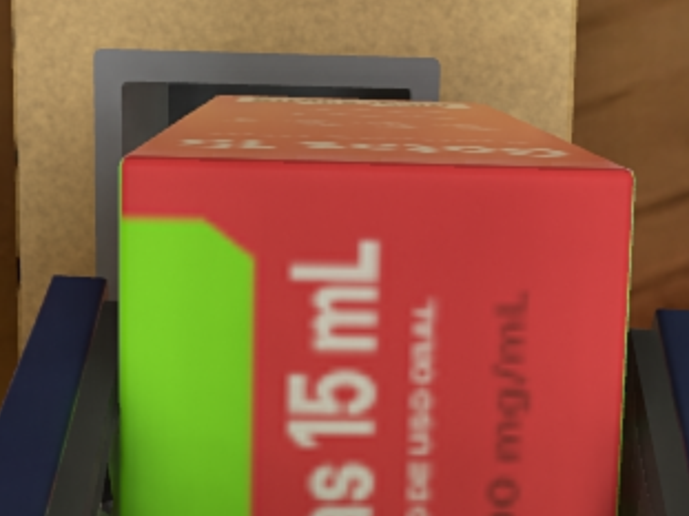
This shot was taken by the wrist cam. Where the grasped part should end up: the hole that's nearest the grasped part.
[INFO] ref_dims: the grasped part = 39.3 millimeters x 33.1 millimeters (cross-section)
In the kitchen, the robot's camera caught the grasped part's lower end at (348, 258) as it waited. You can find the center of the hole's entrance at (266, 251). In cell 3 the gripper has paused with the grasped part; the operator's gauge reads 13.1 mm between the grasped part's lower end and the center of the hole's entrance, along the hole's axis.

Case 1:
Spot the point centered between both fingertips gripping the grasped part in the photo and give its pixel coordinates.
(374, 439)
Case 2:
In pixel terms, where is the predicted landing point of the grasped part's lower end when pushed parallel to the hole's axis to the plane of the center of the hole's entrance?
(352, 242)
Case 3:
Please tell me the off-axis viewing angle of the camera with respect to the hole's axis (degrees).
10 degrees
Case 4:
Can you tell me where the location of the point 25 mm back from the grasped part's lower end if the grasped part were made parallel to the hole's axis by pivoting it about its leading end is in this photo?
(340, 297)
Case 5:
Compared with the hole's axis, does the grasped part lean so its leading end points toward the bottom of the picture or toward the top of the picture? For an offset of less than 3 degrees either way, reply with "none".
none
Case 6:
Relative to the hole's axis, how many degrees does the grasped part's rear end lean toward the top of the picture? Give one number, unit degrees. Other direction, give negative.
1
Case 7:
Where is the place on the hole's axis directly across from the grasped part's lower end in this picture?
(257, 268)
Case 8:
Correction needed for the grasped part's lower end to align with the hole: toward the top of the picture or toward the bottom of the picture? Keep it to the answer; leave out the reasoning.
Down
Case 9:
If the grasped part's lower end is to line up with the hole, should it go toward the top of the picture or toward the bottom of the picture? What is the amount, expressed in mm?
Down, 1 mm
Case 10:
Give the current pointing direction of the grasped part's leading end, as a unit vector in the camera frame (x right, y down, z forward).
[-0.10, -0.15, 0.98]
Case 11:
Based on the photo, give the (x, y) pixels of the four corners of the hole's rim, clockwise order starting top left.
(121, 80), (412, 88), (405, 414), (123, 410)
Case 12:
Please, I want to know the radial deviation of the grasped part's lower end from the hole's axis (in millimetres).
11 mm
